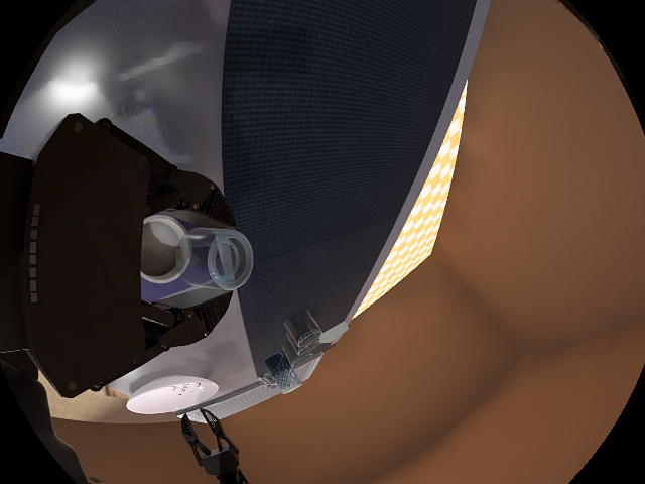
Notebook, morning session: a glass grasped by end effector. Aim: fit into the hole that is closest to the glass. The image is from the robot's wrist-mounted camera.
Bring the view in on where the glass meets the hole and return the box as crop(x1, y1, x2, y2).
crop(70, 140, 290, 360)
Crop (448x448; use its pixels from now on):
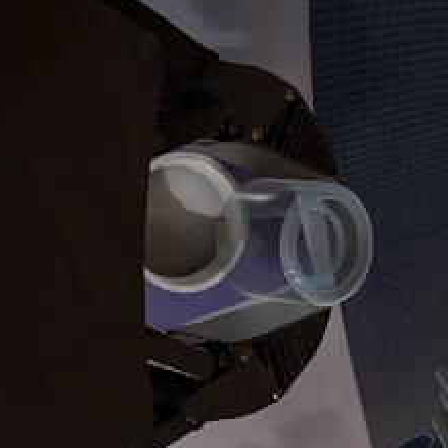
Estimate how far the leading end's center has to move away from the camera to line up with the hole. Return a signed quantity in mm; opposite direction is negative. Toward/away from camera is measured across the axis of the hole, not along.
-33.6
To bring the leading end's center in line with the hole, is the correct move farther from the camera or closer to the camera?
Closer
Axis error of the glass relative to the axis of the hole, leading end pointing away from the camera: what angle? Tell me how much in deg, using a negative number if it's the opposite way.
-13
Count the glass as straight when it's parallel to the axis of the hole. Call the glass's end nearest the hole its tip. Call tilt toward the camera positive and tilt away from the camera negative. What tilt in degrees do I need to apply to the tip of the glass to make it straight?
-13°
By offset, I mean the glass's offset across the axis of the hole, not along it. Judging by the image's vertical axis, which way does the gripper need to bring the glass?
Up
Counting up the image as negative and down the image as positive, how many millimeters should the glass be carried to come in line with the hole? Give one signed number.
-3.0 mm
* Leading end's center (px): [266, 238]
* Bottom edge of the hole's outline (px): [181, 285]
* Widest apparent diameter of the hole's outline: 127 px
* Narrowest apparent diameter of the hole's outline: 114 px
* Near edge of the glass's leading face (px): [215, 233]
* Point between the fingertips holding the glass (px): [309, 242]
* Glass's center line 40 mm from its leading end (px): [327, 244]
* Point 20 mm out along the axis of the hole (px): [196, 223]
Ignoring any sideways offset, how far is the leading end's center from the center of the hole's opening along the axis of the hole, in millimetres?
Can't tell exactly when looking along the axis: roughly 7 to 29 mm. A look from the side would help.
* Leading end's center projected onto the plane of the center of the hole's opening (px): [258, 237]
